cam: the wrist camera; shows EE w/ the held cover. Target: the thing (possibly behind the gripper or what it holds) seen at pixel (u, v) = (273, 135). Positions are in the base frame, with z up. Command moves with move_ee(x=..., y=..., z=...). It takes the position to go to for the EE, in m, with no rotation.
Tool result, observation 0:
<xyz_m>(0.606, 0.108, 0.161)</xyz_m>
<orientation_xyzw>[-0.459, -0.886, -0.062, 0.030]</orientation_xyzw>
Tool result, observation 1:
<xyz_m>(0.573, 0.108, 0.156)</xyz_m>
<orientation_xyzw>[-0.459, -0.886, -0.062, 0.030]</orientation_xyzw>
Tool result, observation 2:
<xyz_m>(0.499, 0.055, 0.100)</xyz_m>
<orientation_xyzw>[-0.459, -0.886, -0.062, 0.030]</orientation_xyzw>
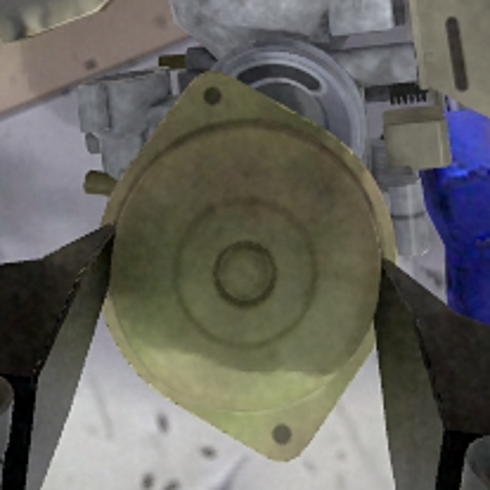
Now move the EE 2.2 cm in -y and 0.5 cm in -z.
move_ee(x=0.499, y=0.033, z=0.095)
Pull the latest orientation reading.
[-0.459, -0.886, -0.062, 0.030]
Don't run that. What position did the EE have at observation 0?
(0.606, 0.108, 0.161)
